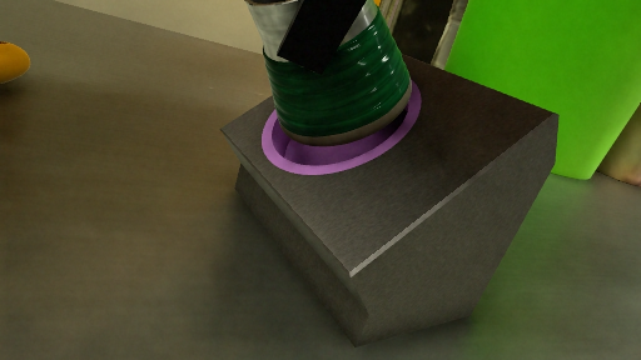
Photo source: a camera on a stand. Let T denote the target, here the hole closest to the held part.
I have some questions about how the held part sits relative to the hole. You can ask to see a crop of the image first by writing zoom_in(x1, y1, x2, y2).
zoom_in(180, 0, 490, 310)
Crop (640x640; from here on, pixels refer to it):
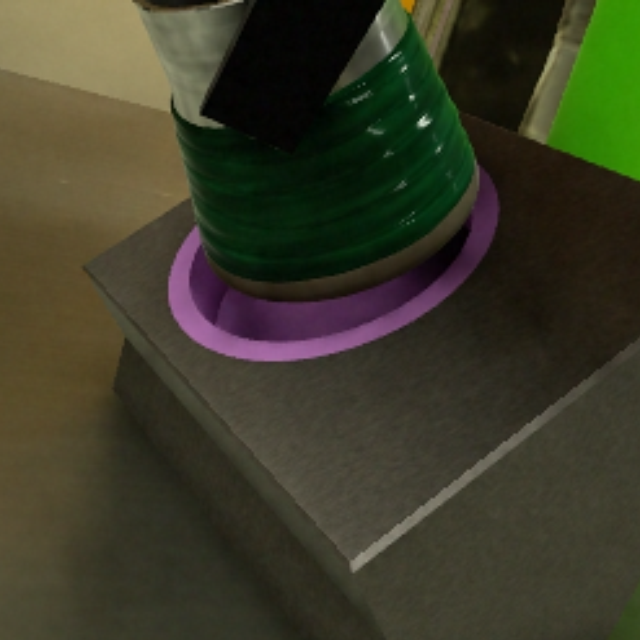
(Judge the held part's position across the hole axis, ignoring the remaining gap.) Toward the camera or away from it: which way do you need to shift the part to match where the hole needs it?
Toward
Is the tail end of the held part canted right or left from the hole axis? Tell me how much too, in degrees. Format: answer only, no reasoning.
1.0 degrees right
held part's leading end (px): [337, 208]
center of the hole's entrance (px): [325, 237]
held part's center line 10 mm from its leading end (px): [324, 167]
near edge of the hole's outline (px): [356, 327]
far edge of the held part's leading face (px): [313, 143]
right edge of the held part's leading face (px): [473, 159]
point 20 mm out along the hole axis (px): [294, 154]
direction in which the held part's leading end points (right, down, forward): [0.30, 0.68, 0.67]
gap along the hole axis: 3 mm
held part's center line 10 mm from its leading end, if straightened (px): [323, 167]
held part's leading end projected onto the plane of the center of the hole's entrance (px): [341, 218]
